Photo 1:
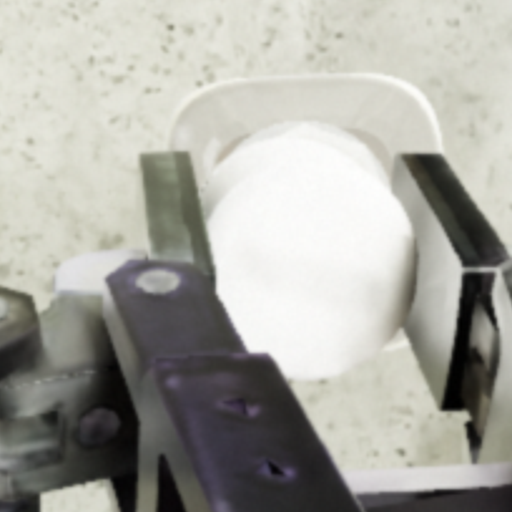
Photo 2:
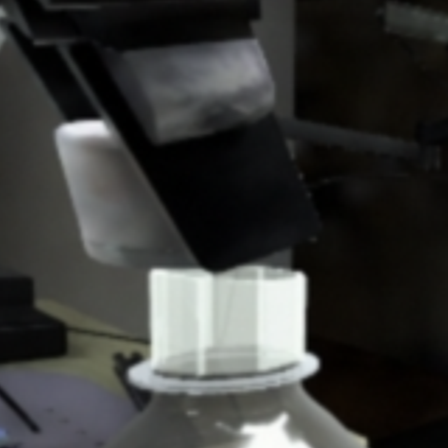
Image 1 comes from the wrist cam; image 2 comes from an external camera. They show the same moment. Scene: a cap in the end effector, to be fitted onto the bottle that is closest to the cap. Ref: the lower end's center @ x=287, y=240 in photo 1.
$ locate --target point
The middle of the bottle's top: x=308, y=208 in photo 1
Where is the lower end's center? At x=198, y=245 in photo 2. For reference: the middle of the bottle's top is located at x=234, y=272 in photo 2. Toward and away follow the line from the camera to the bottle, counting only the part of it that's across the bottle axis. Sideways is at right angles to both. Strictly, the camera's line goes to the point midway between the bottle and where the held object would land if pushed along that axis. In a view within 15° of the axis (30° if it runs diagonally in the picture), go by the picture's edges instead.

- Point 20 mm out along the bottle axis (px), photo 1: x=310, y=205
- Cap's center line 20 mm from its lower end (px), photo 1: x=307, y=266
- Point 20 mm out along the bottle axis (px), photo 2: x=234, y=175
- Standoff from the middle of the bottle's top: 5.0 mm
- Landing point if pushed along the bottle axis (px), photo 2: x=198, y=269
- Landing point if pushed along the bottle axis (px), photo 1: x=287, y=240
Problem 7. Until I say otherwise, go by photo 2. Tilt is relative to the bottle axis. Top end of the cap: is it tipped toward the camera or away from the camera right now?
toward
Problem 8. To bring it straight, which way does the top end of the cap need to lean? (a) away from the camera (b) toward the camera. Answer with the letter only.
a
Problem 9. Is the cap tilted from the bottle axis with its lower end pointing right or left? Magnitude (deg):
Right, 7°
